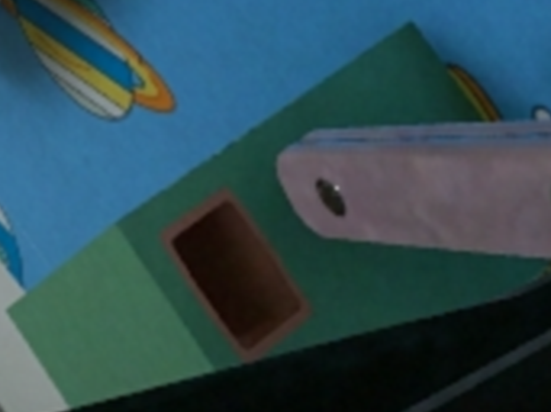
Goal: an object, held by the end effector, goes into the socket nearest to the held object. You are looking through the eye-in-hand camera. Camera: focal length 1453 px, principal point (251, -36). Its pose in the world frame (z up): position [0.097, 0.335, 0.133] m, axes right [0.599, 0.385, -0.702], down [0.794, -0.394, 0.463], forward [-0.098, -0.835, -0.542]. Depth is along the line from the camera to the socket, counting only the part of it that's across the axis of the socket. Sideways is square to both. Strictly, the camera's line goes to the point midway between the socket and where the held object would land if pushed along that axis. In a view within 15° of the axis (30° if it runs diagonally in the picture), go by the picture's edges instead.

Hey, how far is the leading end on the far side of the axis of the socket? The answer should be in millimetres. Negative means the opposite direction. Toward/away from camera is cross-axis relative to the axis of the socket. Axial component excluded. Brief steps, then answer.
Leading end at (303, 183), socket at (236, 274)
Gap along the axis ≈ 8.9 mm
Pushed straight in, it lands at (276, 200)
Its miss has a component of 71.2 px to the far side
Scale that way ≈ 6.73 px/mm
Offset = 71.2 / 6.73 = 10.6 mm
So: 10.6
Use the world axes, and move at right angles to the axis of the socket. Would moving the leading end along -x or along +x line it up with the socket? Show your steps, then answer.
Move toward the bottom of the picture ≈ 5.5 mm, along [0.99, 0.00, 0.12]
Move to the far side ≈ -10.6 mm, along [0.12, 0.00, -0.99]
x: 5.5 × 0.99 + -10.6 × 0.12 = 4.2 mm
So: +x
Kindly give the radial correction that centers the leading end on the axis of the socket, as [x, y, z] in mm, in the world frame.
[4.3, 0.0, 11.1]
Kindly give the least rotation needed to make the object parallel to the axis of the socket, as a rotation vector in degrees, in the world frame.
[-6, 0, 15]
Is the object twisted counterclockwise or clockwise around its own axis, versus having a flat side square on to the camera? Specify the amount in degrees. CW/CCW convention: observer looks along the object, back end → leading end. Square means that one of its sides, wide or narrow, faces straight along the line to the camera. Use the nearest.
32° counterclockwise
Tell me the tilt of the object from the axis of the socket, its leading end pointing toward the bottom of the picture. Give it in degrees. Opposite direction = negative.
-16
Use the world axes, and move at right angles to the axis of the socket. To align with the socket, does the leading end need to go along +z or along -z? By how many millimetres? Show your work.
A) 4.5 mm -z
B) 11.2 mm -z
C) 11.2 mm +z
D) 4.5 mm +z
Move toward the bottom of the picture ≈ 5.5 mm, along [0.99, 0.00, 0.12]
Move to the far side ≈ -10.6 mm, along [0.12, 0.00, -0.99]
z: 5.5 × 0.12 + -10.6 × -0.99 = 11.2 mm
So: C
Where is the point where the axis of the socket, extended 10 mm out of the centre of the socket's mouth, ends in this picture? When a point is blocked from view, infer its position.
(266, 257)
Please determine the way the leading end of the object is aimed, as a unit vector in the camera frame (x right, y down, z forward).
[-0.45, 0.12, 0.89]
